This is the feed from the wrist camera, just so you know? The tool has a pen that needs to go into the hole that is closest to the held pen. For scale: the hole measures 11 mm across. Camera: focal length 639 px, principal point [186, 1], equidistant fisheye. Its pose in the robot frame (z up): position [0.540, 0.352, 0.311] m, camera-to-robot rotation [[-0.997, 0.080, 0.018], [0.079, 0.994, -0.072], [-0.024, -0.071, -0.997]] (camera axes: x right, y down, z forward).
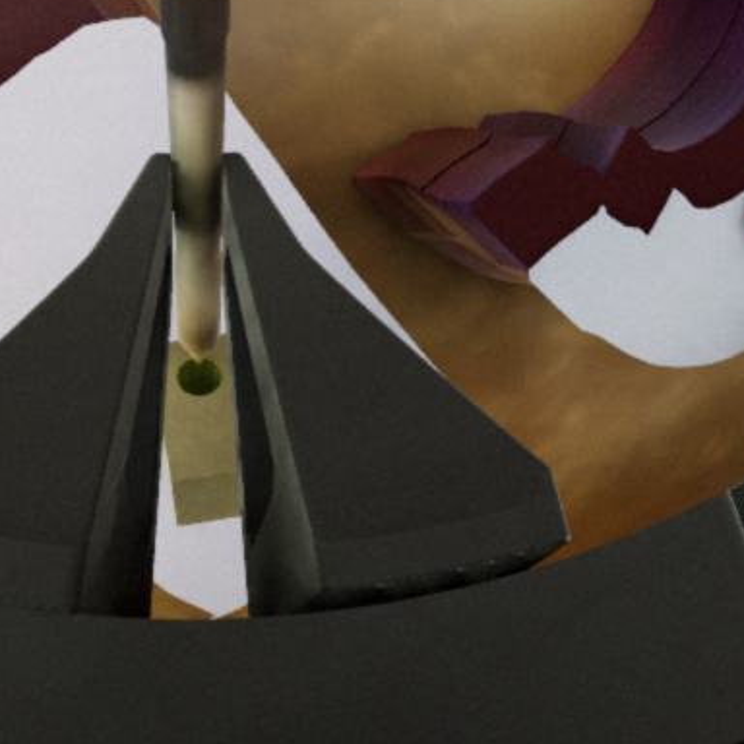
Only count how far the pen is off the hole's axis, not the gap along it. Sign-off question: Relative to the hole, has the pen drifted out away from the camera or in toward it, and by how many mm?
Out away from the camera, 4 mm

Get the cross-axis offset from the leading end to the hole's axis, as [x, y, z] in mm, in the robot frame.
[0.0, 2.1, 3.3]

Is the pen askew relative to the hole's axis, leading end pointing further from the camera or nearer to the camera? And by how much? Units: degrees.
Further, 1.2°

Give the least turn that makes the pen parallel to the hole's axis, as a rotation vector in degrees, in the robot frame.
[1, 0, 0]

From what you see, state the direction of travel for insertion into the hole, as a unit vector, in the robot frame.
[0.06, 0.84, -0.54]

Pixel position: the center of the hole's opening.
[199, 376]

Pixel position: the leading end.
[198, 361]

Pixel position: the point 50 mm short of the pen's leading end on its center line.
[197, 237]

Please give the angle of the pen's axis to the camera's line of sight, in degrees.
28.1°

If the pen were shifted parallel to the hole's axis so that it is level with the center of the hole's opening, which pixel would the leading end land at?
[199, 363]
